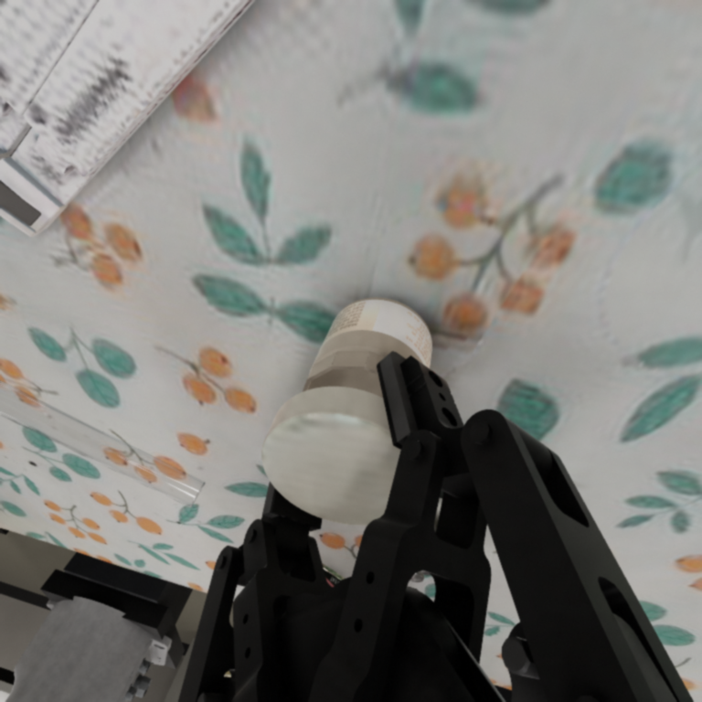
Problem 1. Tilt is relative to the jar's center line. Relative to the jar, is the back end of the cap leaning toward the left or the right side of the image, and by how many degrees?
Toward the right side, 2 degrees

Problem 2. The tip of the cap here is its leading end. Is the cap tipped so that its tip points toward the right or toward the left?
Its tip points toward the left.

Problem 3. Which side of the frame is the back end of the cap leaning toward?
Right

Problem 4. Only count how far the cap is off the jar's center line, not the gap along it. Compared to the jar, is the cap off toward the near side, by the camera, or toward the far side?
Toward the near side, 2 mm.

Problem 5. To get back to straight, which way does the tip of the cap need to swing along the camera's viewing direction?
Toward the camera
